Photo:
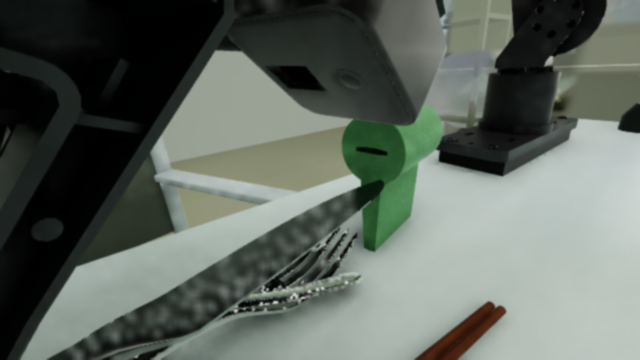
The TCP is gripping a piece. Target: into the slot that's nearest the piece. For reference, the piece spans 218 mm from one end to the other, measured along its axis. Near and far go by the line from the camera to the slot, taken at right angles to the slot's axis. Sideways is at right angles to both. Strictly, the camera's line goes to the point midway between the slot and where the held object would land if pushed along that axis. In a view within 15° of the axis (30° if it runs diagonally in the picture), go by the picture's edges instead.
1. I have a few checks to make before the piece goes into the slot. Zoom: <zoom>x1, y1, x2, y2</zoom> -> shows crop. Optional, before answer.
<zoom>310, 90, 490, 270</zoom>
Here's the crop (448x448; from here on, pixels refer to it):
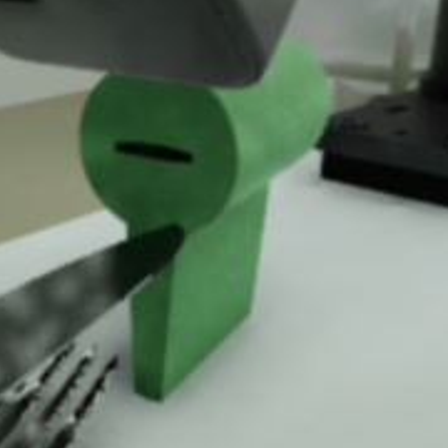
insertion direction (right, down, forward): [0.63, -0.31, 0.71]
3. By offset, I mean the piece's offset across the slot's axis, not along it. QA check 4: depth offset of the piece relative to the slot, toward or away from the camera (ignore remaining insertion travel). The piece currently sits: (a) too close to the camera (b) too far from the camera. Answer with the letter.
a
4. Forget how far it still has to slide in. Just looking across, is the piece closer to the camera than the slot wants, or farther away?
closer
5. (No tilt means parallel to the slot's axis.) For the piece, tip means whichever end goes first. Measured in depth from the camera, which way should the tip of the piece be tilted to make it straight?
Away from the camera
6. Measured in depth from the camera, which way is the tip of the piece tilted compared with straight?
Toward the camera
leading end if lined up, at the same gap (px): [124, 164]
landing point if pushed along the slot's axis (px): [204, 209]
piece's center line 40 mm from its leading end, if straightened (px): [48, 313]
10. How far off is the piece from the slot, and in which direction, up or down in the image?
15.0 mm down
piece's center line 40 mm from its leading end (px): [43, 314]
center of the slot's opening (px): [151, 151]
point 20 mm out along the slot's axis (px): [96, 178]
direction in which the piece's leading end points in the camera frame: [0.65, -0.32, 0.69]
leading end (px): [179, 225]
